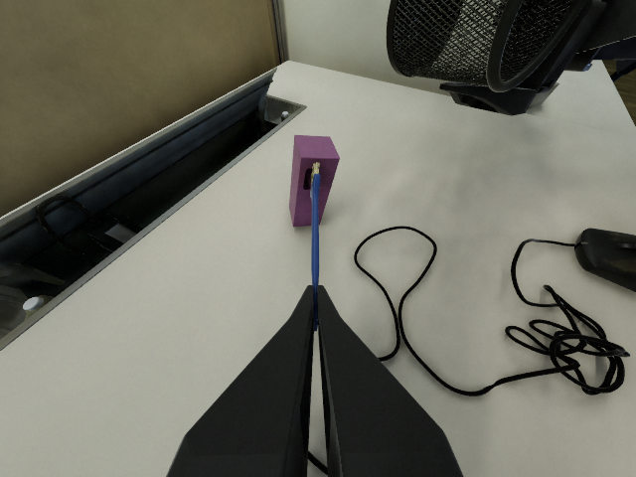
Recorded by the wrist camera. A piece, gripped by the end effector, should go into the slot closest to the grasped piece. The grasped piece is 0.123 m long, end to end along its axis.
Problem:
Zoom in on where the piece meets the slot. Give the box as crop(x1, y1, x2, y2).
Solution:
crop(280, 100, 430, 250)
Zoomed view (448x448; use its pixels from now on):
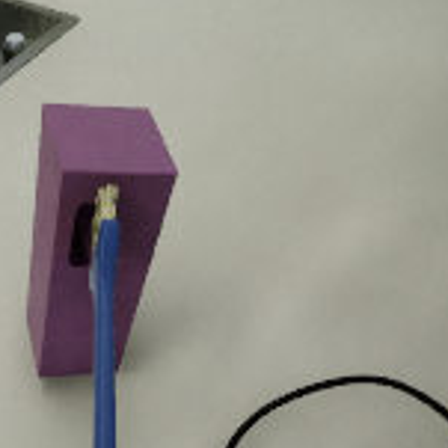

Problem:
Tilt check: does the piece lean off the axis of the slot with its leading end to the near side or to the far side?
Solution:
Far side

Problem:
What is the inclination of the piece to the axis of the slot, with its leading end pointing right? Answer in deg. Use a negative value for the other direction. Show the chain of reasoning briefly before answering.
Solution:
Leading end at (103,209)
50 mm back along its center line: (103,349)
If it were straight, that would be at (149,346)
The difference has a component of 44.3 px left
At about 4.23 px/mm, that's 44.3 / 4.23 = 10.5 mm
Its tail end leans asin(10.5 / 50) = 12° that way, so its leading end points right
Answer: 12

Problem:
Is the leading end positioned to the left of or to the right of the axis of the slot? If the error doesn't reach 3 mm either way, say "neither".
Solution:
Right

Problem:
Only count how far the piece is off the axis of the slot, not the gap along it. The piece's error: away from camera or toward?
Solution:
Toward the camera.

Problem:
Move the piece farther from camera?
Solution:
Yes

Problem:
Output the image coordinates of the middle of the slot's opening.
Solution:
(84,236)

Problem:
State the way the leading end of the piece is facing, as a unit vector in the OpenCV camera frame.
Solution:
[-0.01, -0.85, 0.53]

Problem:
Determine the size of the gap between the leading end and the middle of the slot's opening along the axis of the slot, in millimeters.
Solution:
1.3

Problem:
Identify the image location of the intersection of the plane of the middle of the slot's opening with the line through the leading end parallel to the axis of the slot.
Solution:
(102,206)
